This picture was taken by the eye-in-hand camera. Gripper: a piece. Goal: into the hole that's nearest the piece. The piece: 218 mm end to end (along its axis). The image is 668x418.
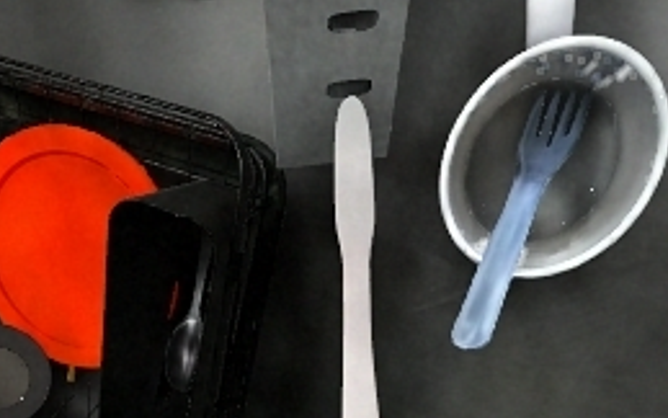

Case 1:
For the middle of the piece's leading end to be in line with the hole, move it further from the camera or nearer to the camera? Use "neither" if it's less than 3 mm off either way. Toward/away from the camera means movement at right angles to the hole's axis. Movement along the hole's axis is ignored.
further

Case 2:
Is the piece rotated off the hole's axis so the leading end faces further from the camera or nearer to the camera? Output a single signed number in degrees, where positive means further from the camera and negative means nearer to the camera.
-1

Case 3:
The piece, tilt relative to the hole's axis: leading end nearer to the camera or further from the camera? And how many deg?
1° nearer

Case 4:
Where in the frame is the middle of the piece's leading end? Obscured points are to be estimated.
(351, 97)

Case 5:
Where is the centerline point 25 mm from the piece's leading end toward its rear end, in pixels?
(353, 143)

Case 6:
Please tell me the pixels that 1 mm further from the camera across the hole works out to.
2.3

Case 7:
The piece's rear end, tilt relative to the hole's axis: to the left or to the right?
left

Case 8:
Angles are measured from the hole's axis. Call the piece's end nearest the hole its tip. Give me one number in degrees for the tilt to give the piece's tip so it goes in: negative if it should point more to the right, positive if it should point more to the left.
+5°

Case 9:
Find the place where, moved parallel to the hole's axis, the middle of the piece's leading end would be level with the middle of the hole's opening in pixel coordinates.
(347, 72)

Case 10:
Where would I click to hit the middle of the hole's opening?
(348, 89)
